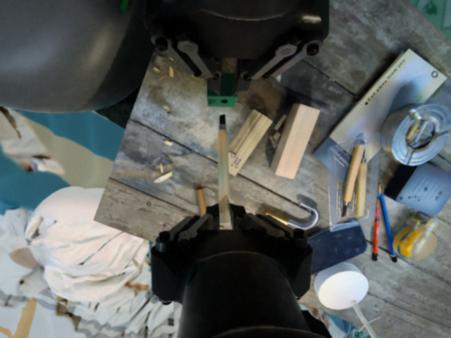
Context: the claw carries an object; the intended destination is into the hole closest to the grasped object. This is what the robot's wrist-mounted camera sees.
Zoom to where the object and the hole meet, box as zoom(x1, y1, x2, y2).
zoom(180, 50, 280, 150)
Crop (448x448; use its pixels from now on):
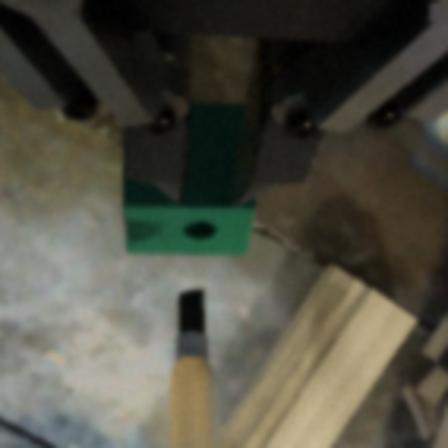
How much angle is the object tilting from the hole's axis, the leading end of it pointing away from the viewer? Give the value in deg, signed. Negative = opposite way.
0
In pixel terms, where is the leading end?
[191, 289]
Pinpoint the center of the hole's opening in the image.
[200, 230]
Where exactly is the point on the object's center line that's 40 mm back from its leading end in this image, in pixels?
[194, 433]
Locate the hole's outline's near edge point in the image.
[200, 221]
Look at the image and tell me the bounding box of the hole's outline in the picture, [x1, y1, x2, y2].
[182, 221, 217, 239]
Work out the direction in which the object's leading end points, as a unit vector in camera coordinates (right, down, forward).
[-0.02, -0.98, 0.19]
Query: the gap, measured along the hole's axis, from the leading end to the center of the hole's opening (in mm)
18.4 mm
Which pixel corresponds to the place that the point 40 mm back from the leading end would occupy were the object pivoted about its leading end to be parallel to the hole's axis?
[193, 433]
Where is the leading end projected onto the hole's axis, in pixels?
[201, 293]
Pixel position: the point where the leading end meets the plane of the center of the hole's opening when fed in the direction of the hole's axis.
[190, 226]
